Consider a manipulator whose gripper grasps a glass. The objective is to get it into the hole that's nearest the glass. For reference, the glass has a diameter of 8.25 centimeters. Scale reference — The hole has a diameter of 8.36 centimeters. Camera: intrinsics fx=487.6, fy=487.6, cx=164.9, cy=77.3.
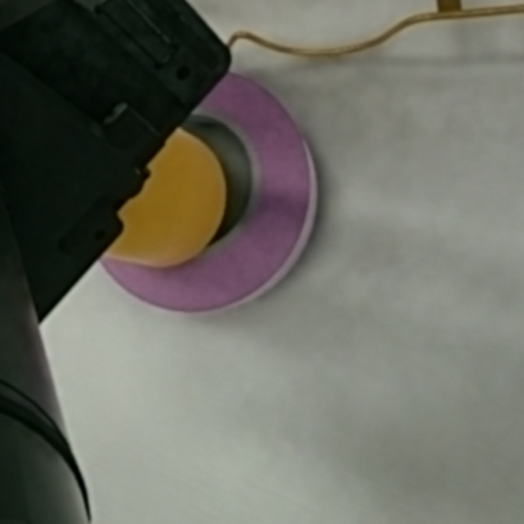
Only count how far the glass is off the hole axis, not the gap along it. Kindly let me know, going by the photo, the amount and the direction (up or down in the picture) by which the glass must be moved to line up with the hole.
Up, 15.1 mm
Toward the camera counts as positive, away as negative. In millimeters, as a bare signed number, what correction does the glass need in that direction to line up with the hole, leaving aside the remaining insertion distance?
9.6
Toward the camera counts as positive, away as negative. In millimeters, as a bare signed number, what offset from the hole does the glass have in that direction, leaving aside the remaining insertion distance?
-9.6
